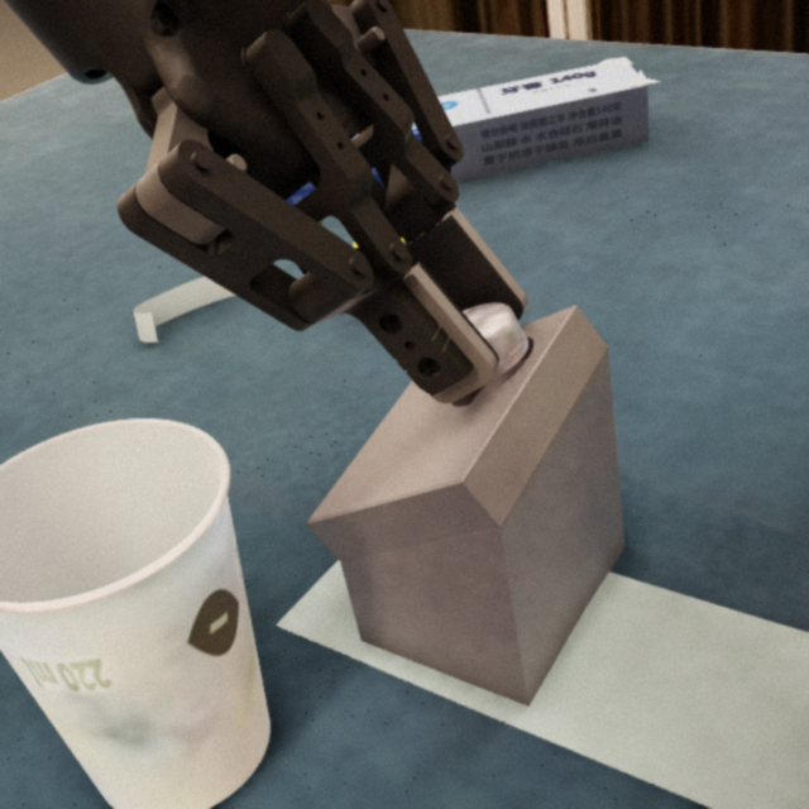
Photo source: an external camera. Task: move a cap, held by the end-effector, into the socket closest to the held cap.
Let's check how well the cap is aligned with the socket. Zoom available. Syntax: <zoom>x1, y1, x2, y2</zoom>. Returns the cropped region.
<zoom>430, 280, 600, 450</zoom>
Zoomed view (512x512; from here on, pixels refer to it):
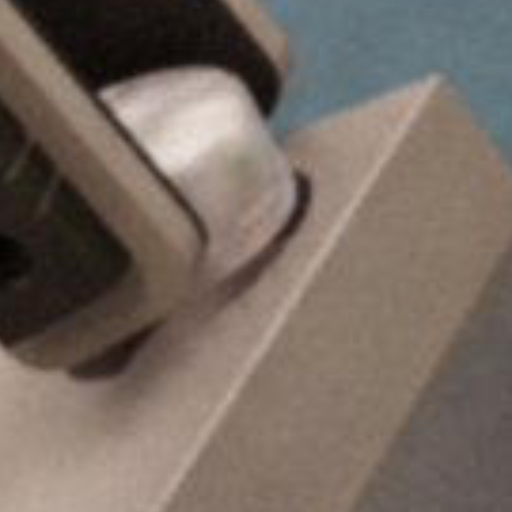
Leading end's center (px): (164,242)
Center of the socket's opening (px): (185,274)
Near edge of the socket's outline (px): (218,315)
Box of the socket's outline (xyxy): [62, 170, 312, 380]
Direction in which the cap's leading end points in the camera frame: [0.42, 0.81, 0.42]
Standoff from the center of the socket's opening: 4.0 mm
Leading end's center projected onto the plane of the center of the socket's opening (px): (189,273)
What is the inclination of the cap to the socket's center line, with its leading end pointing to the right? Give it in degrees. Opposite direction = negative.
-12
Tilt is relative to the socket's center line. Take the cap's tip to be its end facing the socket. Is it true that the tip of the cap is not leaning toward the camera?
Yes
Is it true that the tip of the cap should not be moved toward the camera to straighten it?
No
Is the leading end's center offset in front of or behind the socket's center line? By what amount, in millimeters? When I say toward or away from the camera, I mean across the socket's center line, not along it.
In front, 0.4 mm
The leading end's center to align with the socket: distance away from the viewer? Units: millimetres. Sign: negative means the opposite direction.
0.4
